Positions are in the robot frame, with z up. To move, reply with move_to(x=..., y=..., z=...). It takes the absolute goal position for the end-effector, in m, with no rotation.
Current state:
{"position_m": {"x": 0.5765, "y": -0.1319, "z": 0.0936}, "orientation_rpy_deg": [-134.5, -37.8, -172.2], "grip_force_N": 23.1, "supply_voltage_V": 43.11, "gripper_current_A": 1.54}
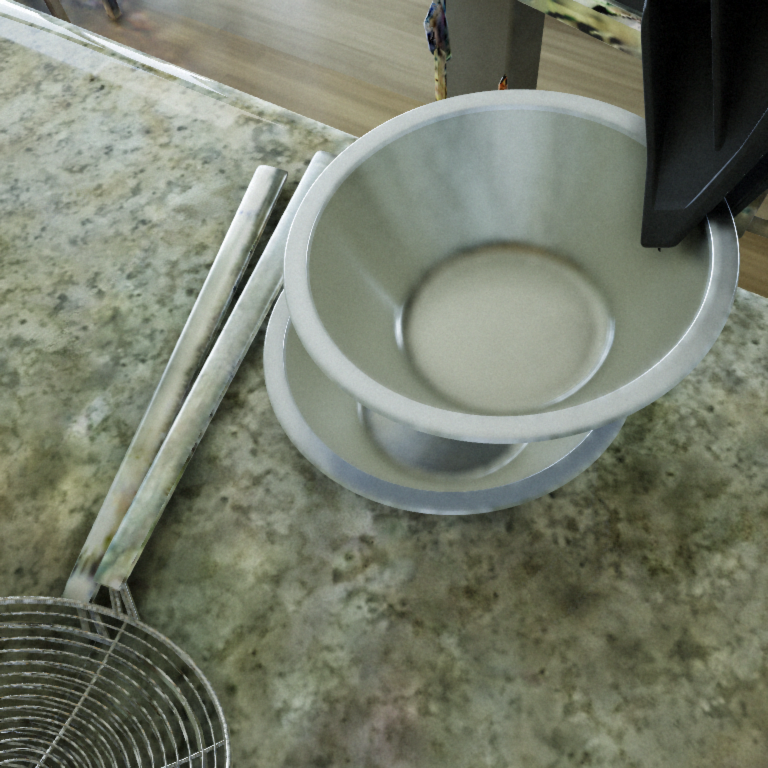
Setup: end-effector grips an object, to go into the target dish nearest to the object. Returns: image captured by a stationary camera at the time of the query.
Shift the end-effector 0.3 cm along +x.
move_to(x=0.5795, y=-0.1319, z=0.0936)
